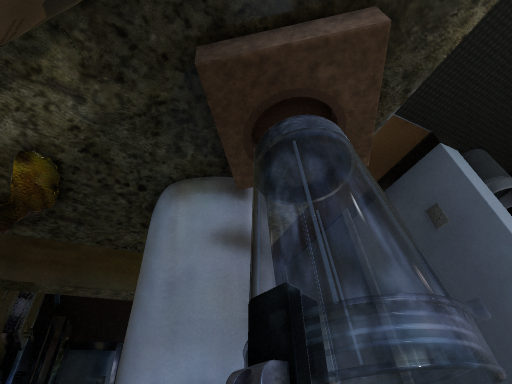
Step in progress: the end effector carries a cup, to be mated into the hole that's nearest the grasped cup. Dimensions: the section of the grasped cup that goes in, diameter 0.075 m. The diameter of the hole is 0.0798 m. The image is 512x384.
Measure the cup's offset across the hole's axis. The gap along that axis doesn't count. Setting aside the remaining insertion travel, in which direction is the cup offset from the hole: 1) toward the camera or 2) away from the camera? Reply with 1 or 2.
1
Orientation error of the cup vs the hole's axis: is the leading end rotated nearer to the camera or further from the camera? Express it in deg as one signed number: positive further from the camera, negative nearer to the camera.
+3
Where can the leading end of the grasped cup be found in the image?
(299, 153)
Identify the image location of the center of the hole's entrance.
(294, 136)
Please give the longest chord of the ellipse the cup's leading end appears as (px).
91 px
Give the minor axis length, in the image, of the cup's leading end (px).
69 px
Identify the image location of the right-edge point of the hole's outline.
(337, 122)
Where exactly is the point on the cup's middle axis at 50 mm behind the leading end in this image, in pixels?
(312, 200)
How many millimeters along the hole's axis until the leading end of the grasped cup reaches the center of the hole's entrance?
42 mm
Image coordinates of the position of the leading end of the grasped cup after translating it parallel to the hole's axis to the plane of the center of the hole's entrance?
(290, 122)
